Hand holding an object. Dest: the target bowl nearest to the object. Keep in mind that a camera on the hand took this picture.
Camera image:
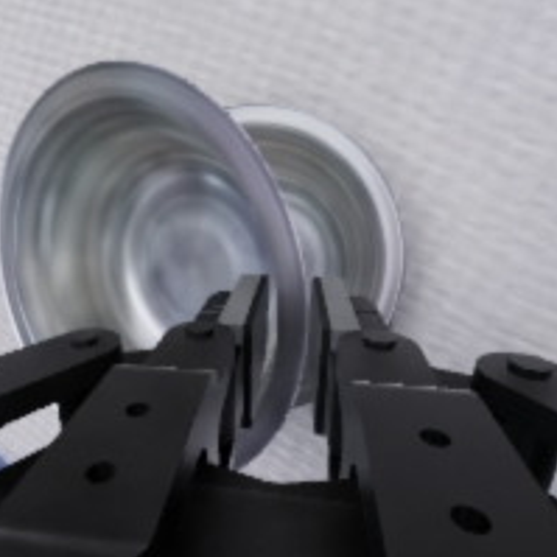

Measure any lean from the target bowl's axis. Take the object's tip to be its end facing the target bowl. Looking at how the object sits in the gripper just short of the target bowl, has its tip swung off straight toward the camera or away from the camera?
Its tip has swung 16° toward the camera.

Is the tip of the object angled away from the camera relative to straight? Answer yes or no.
no

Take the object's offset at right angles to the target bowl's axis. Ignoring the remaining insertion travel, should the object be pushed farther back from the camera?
No.

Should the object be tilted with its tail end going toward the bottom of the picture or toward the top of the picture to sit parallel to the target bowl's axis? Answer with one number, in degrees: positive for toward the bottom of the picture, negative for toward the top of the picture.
-8
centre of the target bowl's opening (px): (238, 264)
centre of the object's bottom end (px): (196, 271)
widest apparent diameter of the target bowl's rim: 277 px
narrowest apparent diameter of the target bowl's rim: 263 px
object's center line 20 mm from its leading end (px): (163, 280)
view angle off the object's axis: 39°
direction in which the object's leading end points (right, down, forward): [0.59, -0.24, 0.77]
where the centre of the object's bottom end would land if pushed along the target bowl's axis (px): (213, 270)
